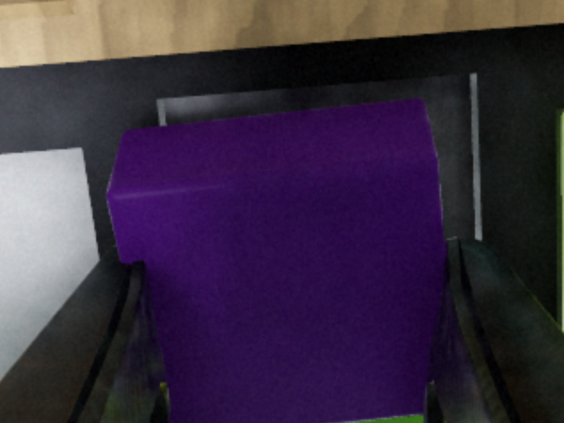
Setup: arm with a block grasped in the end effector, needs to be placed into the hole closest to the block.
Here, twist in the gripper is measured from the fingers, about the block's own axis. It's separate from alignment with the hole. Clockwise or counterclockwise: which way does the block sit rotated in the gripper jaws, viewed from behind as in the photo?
Counterclockwise

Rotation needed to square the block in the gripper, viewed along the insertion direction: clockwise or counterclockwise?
Clockwise

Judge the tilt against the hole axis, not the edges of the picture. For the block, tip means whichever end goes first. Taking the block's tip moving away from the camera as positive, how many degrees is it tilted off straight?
-6.5°

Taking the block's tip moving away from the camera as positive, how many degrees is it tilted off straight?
-6.5°

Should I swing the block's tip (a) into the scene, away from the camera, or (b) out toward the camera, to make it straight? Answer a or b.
a

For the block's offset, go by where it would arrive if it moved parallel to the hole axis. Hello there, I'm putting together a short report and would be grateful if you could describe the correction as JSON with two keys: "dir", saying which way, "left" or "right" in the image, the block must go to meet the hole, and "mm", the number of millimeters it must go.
{"dir": "right", "mm": 3.6}

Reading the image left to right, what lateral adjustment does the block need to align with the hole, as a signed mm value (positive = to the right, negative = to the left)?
+3.6 mm

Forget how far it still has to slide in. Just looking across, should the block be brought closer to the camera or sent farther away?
farther away

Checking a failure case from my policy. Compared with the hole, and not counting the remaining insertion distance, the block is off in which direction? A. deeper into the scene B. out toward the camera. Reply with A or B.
B

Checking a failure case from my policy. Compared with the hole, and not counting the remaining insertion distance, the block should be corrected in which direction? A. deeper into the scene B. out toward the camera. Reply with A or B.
A

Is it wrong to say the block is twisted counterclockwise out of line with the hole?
No
